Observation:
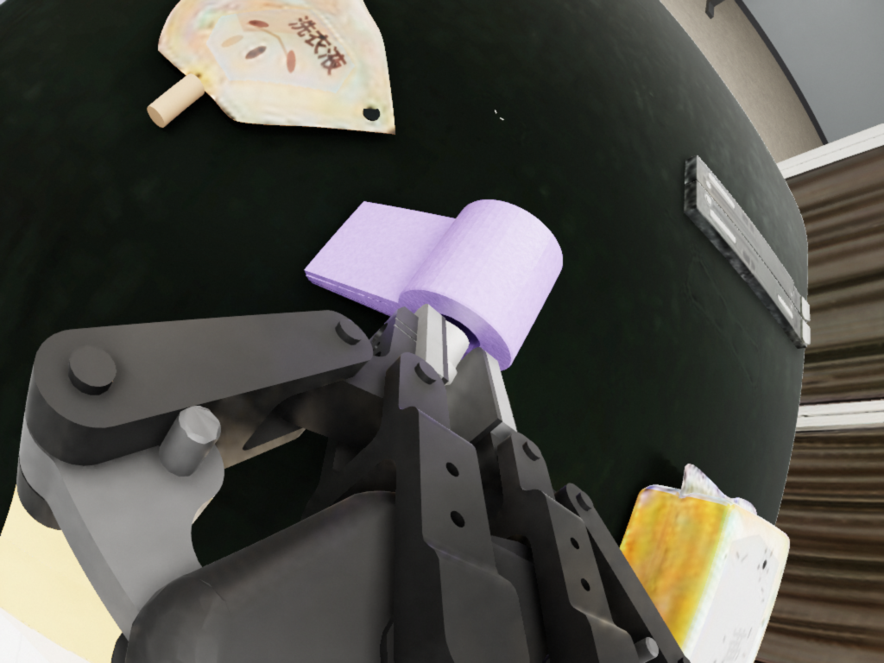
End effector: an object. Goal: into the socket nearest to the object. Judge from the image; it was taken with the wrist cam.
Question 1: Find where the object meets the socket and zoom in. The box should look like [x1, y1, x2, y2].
[390, 260, 510, 380]
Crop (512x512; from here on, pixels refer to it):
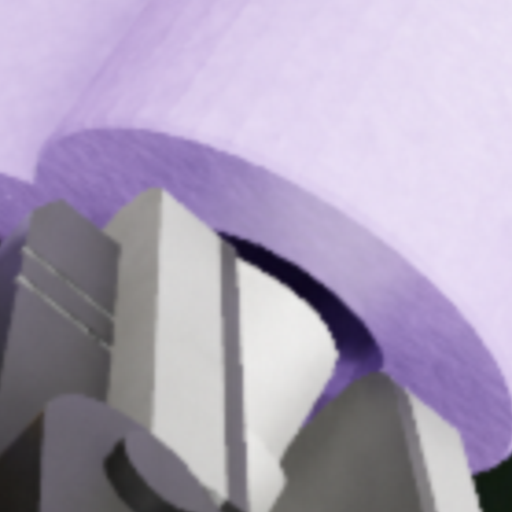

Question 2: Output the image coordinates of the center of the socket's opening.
(267, 315)

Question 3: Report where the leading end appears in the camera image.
(251, 307)

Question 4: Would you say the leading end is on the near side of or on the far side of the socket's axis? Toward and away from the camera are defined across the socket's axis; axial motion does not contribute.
near side

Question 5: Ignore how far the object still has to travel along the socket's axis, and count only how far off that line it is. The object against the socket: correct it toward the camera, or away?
away

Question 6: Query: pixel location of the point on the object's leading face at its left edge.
(163, 252)

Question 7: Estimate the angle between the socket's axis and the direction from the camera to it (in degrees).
66

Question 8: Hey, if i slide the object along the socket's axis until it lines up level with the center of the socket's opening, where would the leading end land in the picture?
(255, 300)

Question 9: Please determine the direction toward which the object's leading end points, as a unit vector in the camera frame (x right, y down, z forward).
[0.50, -0.78, 0.37]

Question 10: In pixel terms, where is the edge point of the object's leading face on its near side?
(272, 272)

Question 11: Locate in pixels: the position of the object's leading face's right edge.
(338, 362)

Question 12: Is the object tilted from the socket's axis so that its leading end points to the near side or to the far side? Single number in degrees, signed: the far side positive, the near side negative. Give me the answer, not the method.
-2

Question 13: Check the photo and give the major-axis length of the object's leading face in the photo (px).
206

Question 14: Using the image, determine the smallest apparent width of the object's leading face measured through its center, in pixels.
78

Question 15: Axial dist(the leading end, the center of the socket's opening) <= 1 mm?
yes

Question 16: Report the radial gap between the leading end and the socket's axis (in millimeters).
1.7
